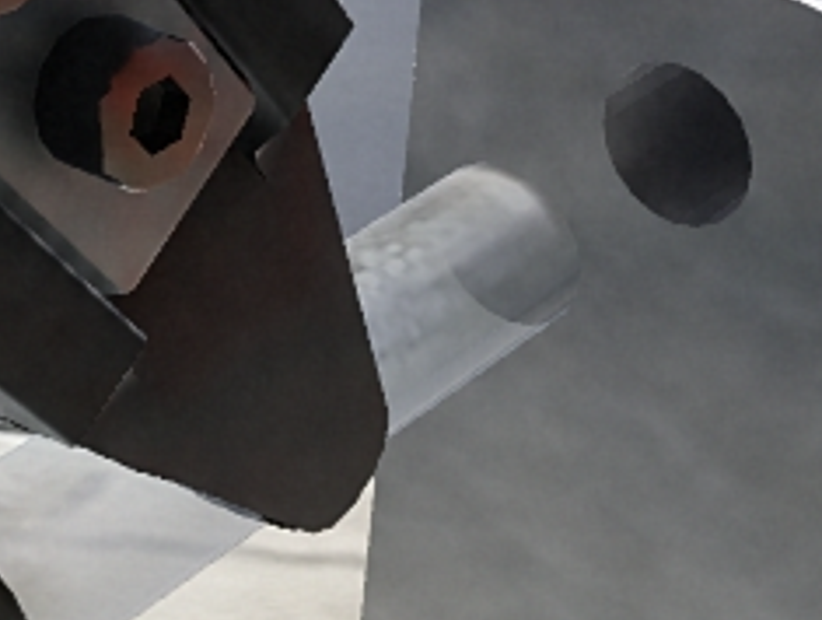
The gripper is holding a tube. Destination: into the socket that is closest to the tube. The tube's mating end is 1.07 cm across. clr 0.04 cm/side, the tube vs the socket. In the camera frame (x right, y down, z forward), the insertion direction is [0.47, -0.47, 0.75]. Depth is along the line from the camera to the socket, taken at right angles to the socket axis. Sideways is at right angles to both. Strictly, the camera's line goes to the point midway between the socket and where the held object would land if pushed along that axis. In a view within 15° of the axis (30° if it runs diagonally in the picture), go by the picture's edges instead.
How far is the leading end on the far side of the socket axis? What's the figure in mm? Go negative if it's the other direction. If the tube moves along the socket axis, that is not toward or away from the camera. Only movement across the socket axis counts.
+3
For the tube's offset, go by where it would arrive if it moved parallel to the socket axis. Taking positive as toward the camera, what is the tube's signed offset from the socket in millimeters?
-3 mm
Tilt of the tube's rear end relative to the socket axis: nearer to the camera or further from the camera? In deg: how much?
0°
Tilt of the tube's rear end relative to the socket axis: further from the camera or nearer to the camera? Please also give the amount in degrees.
0°
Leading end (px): (506, 245)
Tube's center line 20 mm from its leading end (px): (287, 392)
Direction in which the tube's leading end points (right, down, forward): [0.47, -0.47, 0.75]
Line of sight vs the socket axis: 40°
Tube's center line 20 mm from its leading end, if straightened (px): (286, 391)
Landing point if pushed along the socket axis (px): (643, 154)
